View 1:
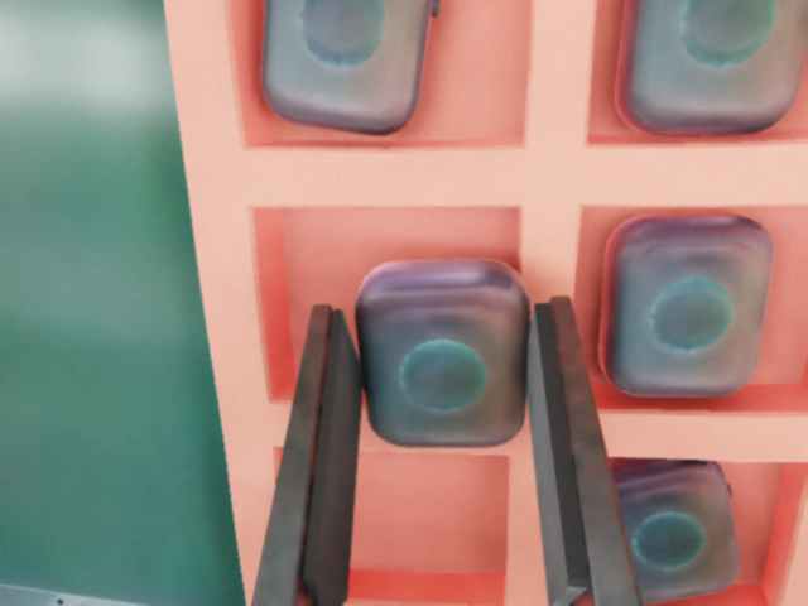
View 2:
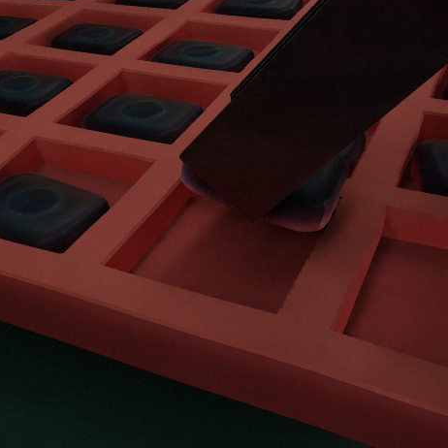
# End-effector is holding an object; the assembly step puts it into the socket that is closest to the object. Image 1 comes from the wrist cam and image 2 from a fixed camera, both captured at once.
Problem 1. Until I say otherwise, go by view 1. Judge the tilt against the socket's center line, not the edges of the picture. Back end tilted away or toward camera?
away
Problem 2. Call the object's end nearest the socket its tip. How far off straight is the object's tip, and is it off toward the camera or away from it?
11°, toward the camera
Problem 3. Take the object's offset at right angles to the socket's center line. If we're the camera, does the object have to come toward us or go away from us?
toward us
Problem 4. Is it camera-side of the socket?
No.
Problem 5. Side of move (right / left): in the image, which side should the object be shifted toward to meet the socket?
Left
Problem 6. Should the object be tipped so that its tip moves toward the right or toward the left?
Its tip should move toward the right.
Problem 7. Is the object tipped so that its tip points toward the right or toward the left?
Its tip points toward the left.
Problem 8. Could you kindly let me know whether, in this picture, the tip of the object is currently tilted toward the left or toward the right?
The tip is tilted toward the left.
